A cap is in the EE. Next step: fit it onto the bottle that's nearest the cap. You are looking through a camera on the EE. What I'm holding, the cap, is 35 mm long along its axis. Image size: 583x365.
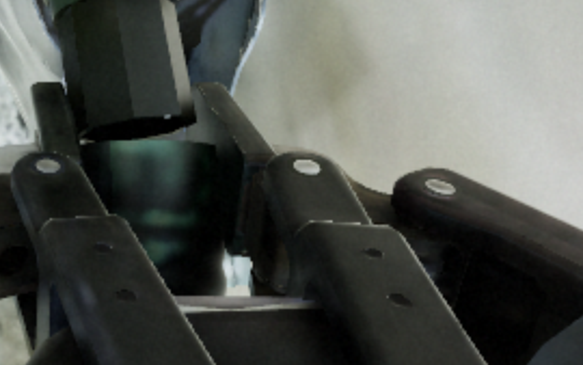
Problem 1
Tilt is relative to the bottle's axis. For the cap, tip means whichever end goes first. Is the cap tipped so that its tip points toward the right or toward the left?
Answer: Its tip points toward the right.

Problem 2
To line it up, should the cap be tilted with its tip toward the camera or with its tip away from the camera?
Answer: Tilt it 3° with its tip away from the camera.
